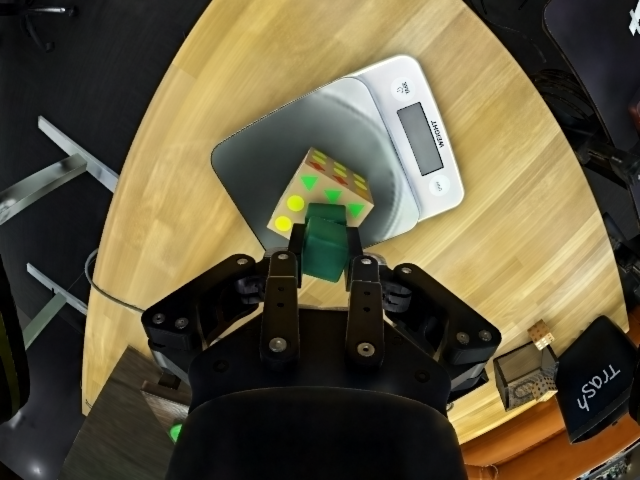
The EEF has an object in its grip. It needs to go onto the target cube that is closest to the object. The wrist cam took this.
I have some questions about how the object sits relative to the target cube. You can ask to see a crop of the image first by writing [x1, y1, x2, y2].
[280, 190, 380, 290]
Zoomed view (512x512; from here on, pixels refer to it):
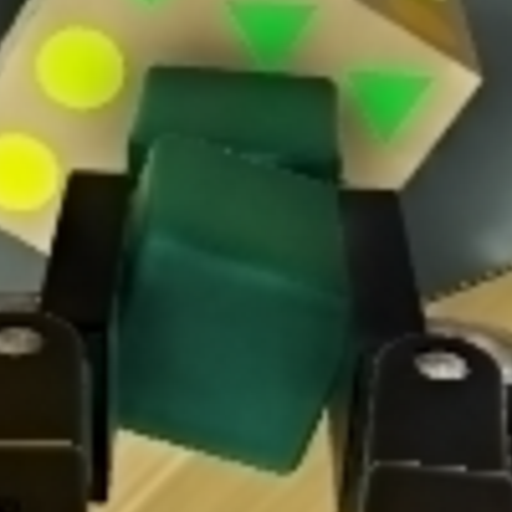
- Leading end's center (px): (226, 246)
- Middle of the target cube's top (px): (227, 243)
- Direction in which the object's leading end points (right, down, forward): [0.02, -0.50, 0.87]
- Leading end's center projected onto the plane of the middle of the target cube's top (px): (226, 244)
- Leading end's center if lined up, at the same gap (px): (227, 246)

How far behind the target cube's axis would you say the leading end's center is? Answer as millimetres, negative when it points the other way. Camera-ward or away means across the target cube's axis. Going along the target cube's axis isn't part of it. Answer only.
0.0

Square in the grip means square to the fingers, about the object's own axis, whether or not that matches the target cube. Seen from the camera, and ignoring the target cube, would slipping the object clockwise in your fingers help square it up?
No

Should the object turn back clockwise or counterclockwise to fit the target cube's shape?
counterclockwise

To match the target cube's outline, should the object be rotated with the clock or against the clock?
against

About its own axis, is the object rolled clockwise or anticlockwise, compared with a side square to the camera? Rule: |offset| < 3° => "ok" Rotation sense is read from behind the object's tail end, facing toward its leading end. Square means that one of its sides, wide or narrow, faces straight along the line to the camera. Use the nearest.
Clockwise

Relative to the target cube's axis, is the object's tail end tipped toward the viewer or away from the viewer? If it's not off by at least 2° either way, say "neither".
neither

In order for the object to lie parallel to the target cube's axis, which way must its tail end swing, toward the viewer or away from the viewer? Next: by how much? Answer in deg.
0°
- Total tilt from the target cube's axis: 2°
